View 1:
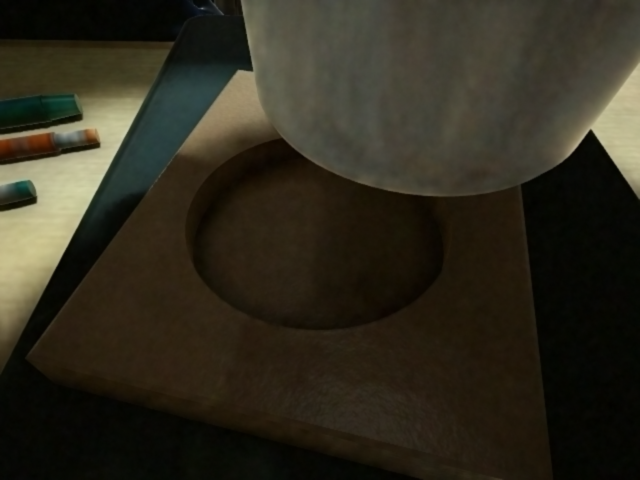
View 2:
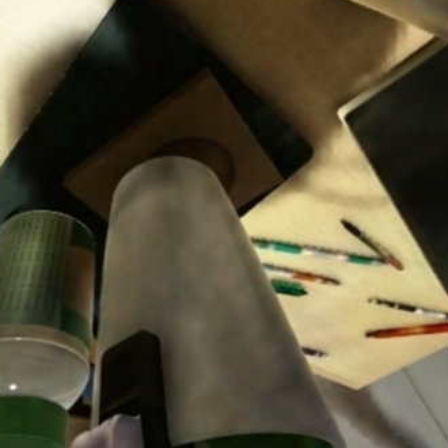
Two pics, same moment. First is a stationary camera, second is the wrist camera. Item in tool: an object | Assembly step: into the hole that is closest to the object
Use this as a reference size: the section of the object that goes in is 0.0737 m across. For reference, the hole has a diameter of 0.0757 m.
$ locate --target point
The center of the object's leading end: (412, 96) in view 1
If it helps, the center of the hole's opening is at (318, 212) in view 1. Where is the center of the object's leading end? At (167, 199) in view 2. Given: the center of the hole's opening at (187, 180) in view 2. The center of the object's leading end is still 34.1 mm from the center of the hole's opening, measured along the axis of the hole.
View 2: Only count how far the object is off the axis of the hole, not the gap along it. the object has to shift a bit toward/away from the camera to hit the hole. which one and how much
away, 14 mm

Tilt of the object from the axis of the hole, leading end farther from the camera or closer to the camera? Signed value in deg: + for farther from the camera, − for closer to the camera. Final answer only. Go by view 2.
1

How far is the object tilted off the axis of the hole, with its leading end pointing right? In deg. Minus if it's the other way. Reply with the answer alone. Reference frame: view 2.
0

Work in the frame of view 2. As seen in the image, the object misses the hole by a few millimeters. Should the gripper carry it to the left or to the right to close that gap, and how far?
To the right, 17 mm

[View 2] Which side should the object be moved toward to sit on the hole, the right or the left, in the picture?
right
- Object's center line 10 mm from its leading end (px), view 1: (421, 55)
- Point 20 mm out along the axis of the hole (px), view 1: (319, 157)
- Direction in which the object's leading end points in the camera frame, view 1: [-0.03, 0.65, 0.76]
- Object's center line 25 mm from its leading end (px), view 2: (172, 225)
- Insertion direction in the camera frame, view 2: [-0.11, -0.61, 0.79]
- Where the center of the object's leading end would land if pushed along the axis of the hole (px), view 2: (161, 171)
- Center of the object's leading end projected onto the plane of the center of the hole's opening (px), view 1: (392, 201)
